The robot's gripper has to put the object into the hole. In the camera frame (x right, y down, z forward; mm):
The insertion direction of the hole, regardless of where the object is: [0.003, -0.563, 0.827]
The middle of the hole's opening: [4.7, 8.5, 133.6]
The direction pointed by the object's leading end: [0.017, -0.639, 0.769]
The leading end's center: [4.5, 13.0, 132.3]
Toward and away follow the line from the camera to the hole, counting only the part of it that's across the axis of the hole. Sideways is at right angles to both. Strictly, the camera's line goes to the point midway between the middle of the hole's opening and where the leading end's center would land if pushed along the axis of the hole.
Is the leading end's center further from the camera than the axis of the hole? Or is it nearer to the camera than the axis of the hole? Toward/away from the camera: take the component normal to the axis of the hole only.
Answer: further

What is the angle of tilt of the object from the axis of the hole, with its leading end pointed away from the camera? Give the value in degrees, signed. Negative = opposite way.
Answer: -5

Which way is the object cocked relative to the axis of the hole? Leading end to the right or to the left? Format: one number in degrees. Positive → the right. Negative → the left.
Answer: 1

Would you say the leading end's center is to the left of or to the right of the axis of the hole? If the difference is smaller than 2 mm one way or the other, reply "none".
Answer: none
